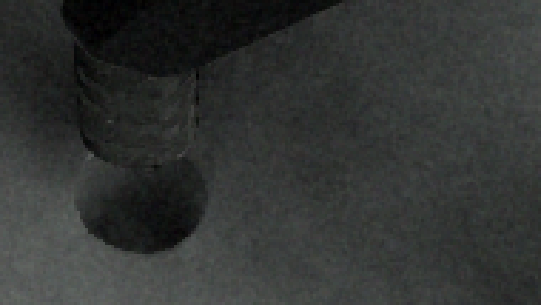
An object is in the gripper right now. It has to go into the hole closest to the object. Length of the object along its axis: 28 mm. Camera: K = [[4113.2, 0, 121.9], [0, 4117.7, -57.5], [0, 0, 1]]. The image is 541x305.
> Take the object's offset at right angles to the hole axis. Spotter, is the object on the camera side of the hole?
No
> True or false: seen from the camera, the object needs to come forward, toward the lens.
True
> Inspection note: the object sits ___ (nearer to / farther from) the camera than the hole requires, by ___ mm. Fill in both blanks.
Farther from, 2 mm
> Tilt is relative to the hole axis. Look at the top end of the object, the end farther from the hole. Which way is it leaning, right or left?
Left
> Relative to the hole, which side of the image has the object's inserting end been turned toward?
Right
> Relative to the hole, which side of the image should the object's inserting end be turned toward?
Left
